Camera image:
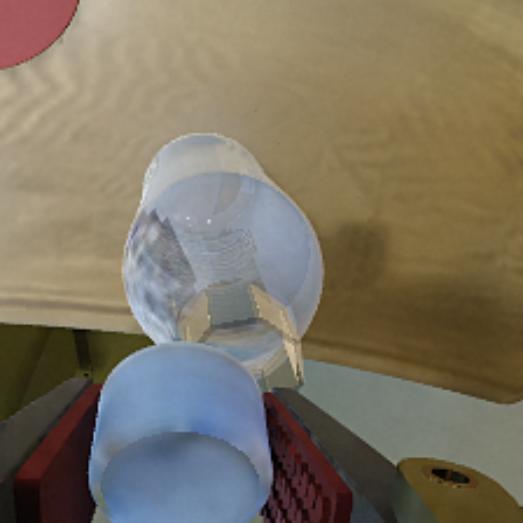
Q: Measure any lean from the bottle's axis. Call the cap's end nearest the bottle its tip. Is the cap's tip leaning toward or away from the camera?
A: It's leaning toward the camera.
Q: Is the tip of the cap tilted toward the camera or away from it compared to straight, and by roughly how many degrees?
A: Toward the camera, 3°
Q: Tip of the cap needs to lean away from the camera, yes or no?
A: Yes
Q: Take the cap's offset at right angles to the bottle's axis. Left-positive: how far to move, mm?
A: -14 mm
